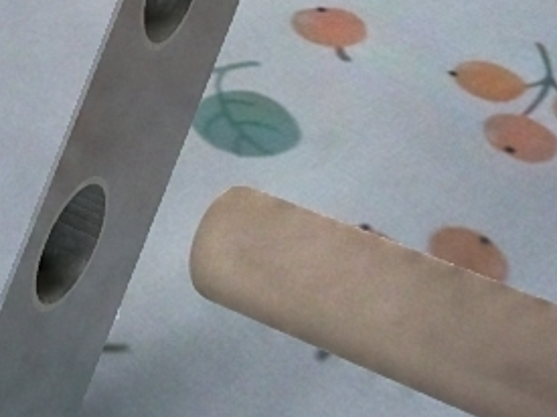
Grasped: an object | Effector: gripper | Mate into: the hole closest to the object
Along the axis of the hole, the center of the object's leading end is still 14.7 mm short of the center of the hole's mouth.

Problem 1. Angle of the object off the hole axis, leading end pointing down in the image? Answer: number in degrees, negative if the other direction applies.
+1

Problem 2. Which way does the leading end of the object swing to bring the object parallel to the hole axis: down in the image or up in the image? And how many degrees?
up, 1 deg

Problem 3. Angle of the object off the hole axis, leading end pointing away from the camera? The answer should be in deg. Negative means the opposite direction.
+1

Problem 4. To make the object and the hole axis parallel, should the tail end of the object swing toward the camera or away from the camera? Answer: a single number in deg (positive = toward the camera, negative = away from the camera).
-1

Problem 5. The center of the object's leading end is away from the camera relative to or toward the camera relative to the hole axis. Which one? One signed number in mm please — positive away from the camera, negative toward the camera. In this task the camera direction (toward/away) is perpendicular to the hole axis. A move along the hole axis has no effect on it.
+4.1

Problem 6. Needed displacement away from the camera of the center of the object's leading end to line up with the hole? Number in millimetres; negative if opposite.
-4.1
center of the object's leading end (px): [199, 231]
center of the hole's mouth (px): [72, 244]
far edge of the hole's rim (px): [93, 251]
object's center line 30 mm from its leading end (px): [415, 319]
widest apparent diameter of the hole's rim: 131 px
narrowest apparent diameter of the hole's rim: 47 px
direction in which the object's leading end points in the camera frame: [-0.87, -0.31, 0.38]
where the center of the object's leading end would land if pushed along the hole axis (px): [107, 190]
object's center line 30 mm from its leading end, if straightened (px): [414, 323]
